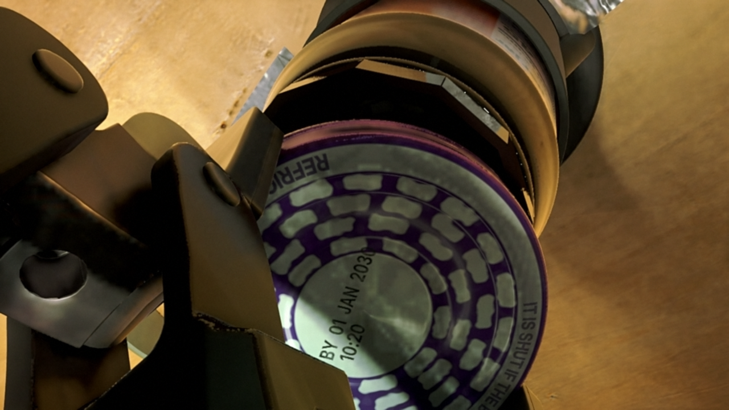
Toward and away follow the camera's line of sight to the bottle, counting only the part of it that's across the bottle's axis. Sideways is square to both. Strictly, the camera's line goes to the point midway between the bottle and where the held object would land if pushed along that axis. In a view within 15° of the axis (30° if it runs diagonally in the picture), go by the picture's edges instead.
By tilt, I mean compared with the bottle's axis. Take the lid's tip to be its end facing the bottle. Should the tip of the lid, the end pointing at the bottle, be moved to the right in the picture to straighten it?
Yes
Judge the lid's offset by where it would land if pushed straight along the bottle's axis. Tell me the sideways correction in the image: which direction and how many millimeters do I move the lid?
Left, 4.2 mm
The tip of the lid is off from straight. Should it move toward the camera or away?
toward
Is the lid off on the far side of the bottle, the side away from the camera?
Yes
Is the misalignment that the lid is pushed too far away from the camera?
Yes
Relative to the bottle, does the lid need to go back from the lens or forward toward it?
Forward toward the lens, 9.1 mm.
